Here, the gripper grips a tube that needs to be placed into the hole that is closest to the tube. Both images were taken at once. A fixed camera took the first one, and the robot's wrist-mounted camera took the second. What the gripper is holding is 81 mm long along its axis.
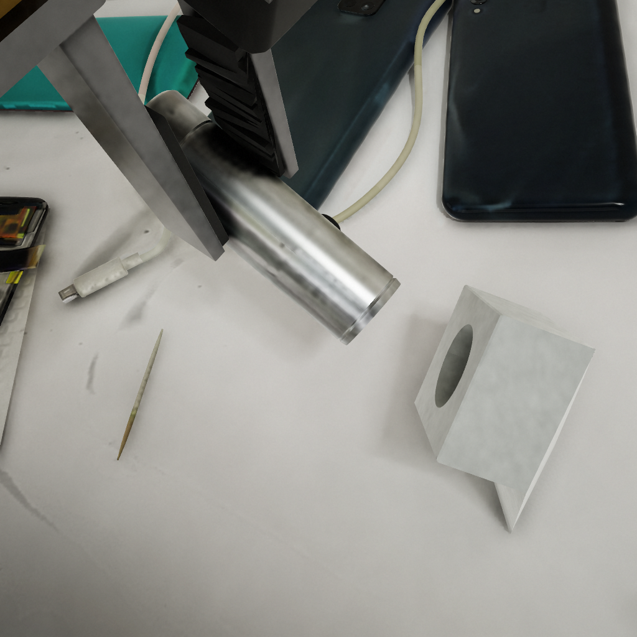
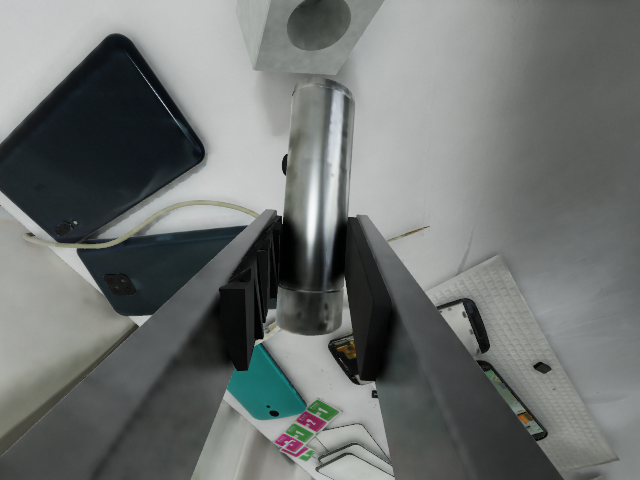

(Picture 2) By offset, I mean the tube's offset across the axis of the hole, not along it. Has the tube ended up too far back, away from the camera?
No
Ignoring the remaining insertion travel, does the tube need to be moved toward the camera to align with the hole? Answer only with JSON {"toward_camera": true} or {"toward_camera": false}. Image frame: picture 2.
{"toward_camera": false}
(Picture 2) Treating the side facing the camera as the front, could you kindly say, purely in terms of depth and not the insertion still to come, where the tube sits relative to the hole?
In front of it
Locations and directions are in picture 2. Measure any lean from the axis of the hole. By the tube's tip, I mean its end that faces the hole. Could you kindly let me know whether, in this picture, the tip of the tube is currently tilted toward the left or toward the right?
The tip is tilted toward the right.
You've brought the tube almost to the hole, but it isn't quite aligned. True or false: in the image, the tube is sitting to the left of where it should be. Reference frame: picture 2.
True
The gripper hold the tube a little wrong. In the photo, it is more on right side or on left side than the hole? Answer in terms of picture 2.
Left side
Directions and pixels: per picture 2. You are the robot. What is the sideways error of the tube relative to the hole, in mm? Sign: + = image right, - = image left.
-5.3 mm
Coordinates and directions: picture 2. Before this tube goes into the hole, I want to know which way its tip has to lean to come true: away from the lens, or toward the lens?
Toward the lens
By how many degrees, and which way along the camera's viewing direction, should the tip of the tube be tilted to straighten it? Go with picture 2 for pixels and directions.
6° toward the camera
